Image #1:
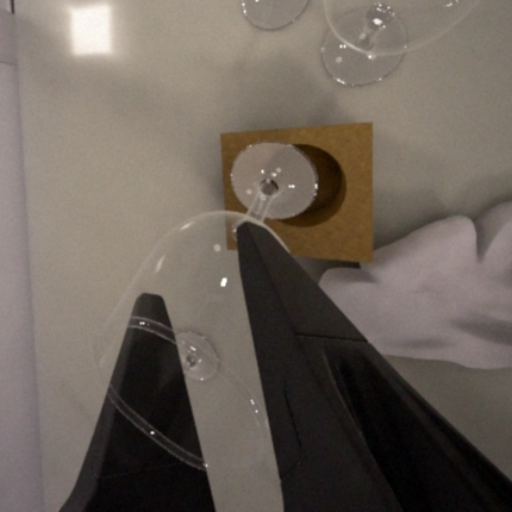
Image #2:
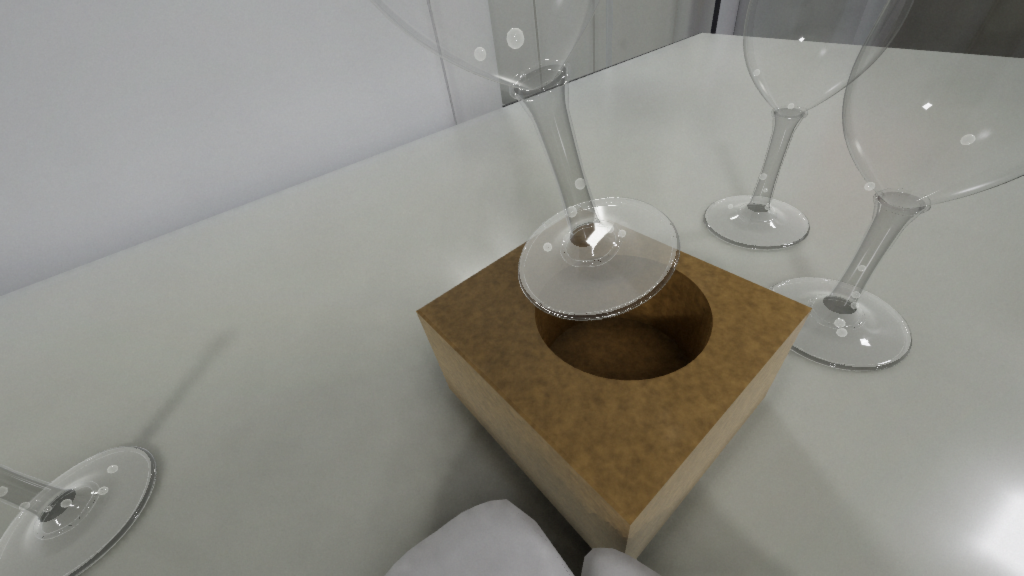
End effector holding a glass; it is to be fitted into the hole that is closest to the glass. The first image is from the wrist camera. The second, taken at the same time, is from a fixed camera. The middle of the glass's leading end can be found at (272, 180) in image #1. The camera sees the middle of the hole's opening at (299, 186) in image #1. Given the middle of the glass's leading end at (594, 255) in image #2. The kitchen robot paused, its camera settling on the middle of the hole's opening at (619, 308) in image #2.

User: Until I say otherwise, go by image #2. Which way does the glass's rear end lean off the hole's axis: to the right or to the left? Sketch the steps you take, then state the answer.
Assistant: Leading end at (594, 255)
50 mm back along its center line: (554, 129)
If it were straight, that would be at (594, 108)
The difference has a component of 38.6 px to the left
At about 3.84 px/mm, that's 38.6 / 3.84 = 10.1 mm
Its rear end leans asin(10.1 / 50) = 12° that way, so its leading end points to the right
Answer: left
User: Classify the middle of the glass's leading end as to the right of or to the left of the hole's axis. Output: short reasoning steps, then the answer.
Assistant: Leading end at (594, 255), hole at (619, 308)
Gap along the axis ≈ 10.7 mm
Pushed straight in, it lands at (594, 278)
Its miss has a component of 25.9 px to the left
Scale that way ≈ 2.91 px/mm
Offset = 25.9 / 2.91 = 8.9 mm
Answer: left
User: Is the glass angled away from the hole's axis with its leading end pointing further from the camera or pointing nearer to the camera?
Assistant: further
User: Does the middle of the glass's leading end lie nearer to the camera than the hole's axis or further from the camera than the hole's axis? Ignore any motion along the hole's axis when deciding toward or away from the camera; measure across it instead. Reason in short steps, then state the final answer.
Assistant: Leading end at (594, 255), hole at (619, 308)
Gap along the axis ≈ 10.7 mm
Pushed straight in, it lands at (594, 278)
Its miss has a component of 28.7 px further from the camera
Scale that way ≈ 1.96 px/mm
Offset = 28.7 / 1.96 = 14.6 mm
Answer: further
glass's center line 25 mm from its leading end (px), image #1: (264, 197)
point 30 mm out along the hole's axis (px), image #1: (296, 195)
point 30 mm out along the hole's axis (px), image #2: (624, 235)
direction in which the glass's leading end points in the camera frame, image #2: [0.36, 0.60, 0.71]
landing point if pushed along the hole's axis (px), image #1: (274, 178)
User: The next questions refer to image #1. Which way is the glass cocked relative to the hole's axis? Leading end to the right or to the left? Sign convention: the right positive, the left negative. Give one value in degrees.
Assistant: 2
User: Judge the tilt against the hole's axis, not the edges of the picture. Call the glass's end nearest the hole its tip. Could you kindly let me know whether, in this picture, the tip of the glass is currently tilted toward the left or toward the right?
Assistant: The tip is tilted toward the right.
